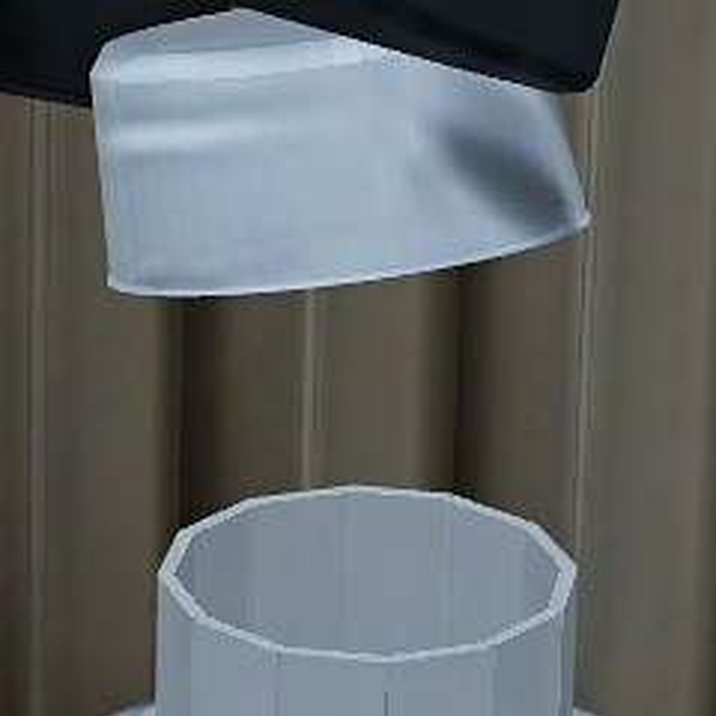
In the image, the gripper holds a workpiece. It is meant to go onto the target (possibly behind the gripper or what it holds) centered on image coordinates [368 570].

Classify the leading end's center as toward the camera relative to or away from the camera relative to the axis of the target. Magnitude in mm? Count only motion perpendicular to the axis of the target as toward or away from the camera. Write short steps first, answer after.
Leading end at (349, 248), target at (368, 570)
Gap along the axis ≈ 23.0 mm
Pushed straight on, it lands at (343, 488)
Its miss has a component of 81.7 px away from the camera
Scale that way ≈ 4.7 px/mm
Offset = 81.7 / 4.7 = 17.4 mm
Final answer: away, 17.4 mm
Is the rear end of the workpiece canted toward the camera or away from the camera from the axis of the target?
away
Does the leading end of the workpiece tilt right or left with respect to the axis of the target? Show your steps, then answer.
Leading end at (349, 248)
10 mm back along its center line: (333, 136)
If it were straight, that would be at (351, 142)
The difference has a component of 17.7 px left
At about 11.44 px/mm, that's 17.7 / 11.44 = 1.5 mm
Its rear end leans asin(1.5 / 10) = 9° that way, so its leading end points right
Final answer: right
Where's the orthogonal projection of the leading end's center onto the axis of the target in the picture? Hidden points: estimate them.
(373, 325)
